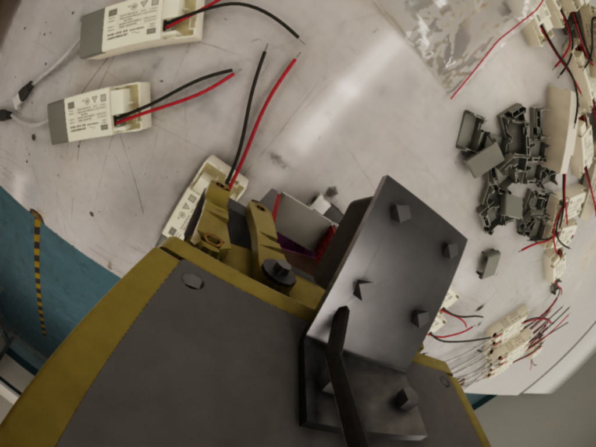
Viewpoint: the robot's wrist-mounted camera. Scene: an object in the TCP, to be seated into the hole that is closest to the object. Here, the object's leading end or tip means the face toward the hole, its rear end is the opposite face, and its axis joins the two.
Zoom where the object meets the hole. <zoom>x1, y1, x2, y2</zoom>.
<zoom>230, 190, 330, 290</zoom>
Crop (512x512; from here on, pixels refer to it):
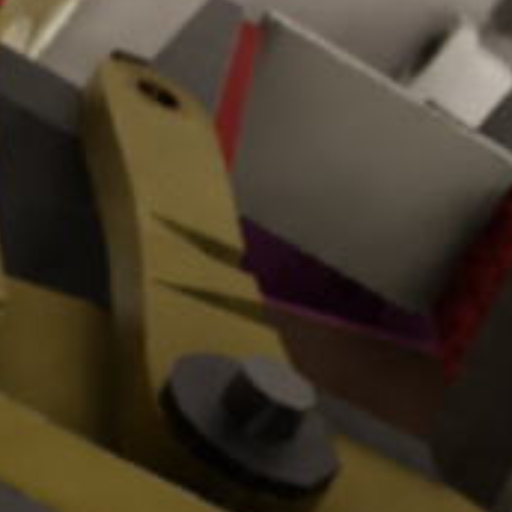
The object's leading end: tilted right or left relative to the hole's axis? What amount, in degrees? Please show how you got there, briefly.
Leading end at (301, 232)
20 mm back along its center line: (376, 111)
If it were straight, that would be at (357, 110)
The difference has a component of 18.6 px right
At about 7.45 px/mm, that's 18.6 / 7.45 = 2.5 mm
Its rear end leans asin(2.5 / 20) = 7° that way, so its leading end points left
=> 7° left
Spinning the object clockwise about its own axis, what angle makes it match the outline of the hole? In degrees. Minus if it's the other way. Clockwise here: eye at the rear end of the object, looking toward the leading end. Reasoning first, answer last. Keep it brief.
Across its leading end, its midline runs from (176, 160) to (423, 302)
Matched to the hole, that would run from (175, 167) to (420, 293)
So it's rolled about 10° clockwise
=> -10
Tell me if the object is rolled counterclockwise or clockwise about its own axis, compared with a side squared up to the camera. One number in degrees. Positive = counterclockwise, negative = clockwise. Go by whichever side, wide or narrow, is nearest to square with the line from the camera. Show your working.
Across its leading end, its midline runs from (176, 160) to (423, 302)
Square to the camera, that would run from (179, 156) to (423, 308)
So it's rolled about 7° counterclockwise
=> +7
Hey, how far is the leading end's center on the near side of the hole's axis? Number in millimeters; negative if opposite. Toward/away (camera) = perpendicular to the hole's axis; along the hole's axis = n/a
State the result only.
+2.9
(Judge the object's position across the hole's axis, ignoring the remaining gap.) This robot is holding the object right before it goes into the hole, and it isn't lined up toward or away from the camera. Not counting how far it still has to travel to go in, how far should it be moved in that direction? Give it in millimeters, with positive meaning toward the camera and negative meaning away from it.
-2.9 mm
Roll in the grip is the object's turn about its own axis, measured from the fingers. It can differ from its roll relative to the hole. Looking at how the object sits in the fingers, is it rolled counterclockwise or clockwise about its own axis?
clockwise
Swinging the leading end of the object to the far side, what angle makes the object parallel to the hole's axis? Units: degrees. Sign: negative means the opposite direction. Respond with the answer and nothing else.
+13
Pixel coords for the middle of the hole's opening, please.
(290, 262)
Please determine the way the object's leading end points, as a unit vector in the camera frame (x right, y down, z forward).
[-0.52, 0.83, 0.20]
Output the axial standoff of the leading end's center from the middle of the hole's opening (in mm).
6.7
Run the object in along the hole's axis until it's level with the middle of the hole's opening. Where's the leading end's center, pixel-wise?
(284, 271)
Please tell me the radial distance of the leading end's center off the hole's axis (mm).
2.9
